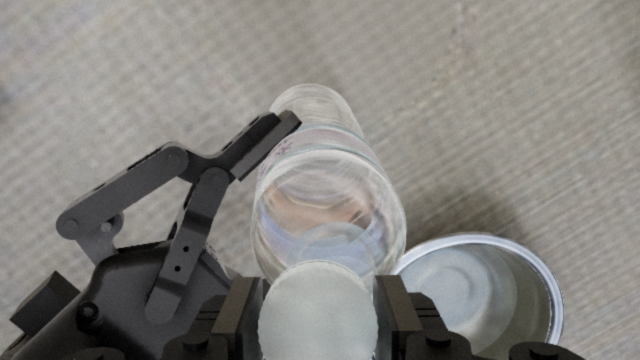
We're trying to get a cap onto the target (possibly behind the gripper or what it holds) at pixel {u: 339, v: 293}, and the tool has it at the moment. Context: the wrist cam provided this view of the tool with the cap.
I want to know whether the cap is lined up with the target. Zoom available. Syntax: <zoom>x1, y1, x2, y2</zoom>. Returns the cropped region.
<zoom>190, 140, 410, 360</zoom>
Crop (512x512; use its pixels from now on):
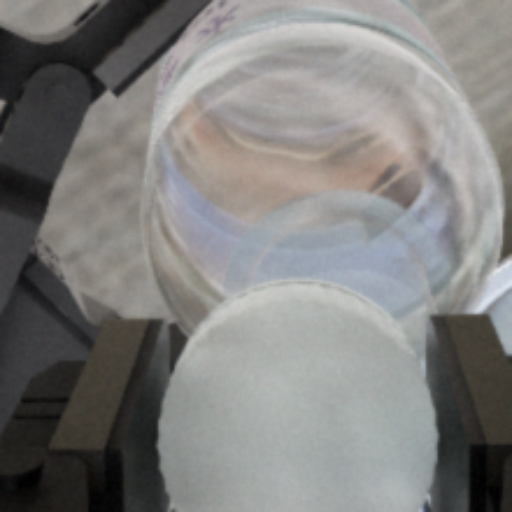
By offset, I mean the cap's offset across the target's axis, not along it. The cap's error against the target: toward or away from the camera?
Toward
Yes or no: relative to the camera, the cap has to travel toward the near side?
No
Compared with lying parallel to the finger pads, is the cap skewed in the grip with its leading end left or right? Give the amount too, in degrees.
right, 0.8°
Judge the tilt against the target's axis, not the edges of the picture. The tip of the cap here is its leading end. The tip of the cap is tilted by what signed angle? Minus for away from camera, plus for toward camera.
-20.4°
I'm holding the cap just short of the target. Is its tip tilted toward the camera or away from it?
Away from the camera.
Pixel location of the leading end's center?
[298, 410]
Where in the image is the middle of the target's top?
[348, 357]
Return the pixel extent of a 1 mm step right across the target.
7.9
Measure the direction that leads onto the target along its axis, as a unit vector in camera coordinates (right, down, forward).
[-0.06, -0.32, 0.95]
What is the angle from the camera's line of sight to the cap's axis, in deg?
12.0°
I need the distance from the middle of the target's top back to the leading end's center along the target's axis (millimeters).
13.1 mm
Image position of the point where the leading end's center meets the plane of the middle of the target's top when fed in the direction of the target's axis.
[292, 353]
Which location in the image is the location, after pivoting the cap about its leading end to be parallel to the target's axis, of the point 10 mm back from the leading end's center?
[304, 459]
